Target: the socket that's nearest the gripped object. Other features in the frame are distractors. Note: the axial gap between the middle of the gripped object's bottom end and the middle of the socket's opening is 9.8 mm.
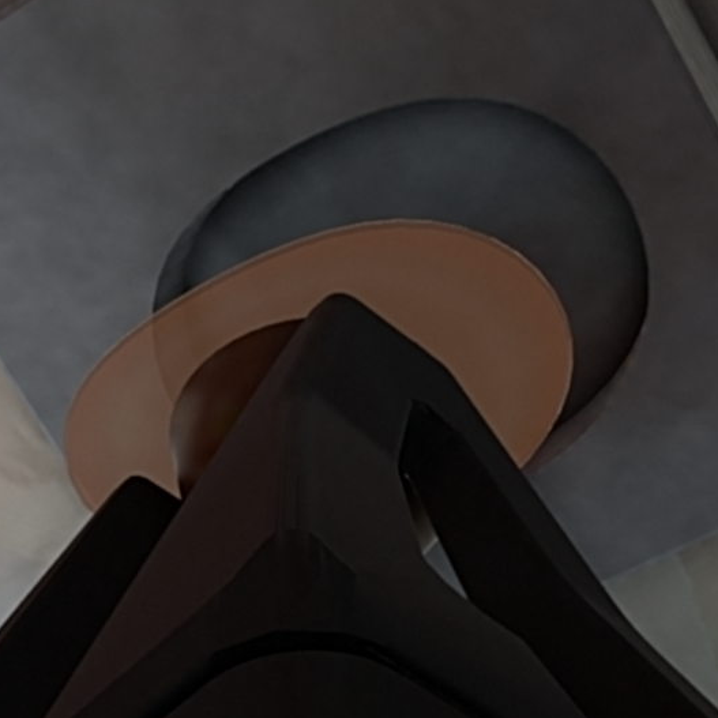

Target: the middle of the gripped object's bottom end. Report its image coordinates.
(317, 406)
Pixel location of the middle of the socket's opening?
(393, 313)
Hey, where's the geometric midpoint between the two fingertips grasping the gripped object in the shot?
(278, 429)
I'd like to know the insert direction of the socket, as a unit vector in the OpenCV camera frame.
[0.19, -0.34, 0.92]
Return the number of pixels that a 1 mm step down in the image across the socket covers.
9.9
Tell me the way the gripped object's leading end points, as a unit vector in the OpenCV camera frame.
[-0.12, -0.67, 0.73]
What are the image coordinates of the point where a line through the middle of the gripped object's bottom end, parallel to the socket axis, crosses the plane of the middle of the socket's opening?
(340, 375)
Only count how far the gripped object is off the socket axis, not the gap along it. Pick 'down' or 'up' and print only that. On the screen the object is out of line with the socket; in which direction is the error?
down
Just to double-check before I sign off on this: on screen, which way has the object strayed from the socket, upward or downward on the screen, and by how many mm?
Downward, 6.6 mm
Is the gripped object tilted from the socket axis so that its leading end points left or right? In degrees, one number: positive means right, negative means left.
-17
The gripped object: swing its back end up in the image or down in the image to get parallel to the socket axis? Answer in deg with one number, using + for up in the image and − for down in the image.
22
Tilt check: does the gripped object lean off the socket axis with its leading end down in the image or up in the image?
Up
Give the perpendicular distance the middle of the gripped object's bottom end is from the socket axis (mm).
8.5
